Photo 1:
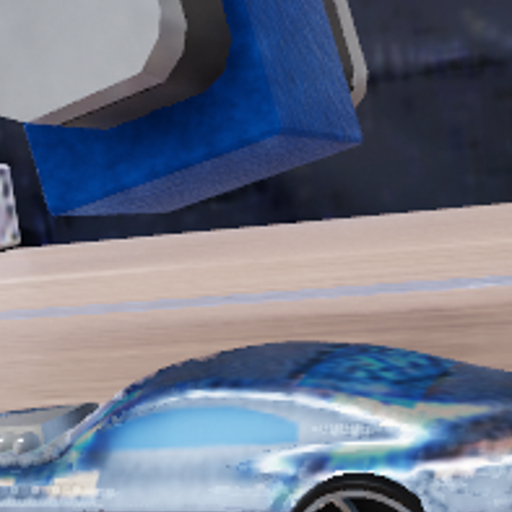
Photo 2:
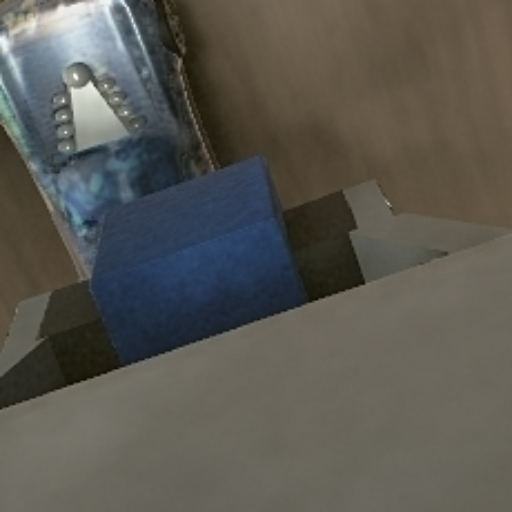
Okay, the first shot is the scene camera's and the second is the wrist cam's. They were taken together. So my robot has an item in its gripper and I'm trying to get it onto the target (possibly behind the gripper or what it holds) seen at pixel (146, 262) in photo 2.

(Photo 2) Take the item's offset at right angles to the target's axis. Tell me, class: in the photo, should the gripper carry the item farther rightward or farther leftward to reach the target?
It should carry it farther leftward.
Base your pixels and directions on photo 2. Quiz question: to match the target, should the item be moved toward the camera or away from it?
Away from it
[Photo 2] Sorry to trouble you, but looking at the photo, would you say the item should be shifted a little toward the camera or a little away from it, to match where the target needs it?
away
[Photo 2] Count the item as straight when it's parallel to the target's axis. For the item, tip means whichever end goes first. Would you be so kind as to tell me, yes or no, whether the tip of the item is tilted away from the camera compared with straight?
Yes
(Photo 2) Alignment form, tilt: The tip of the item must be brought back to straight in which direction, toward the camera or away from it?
The tip must be brought back 13° toward the camera.
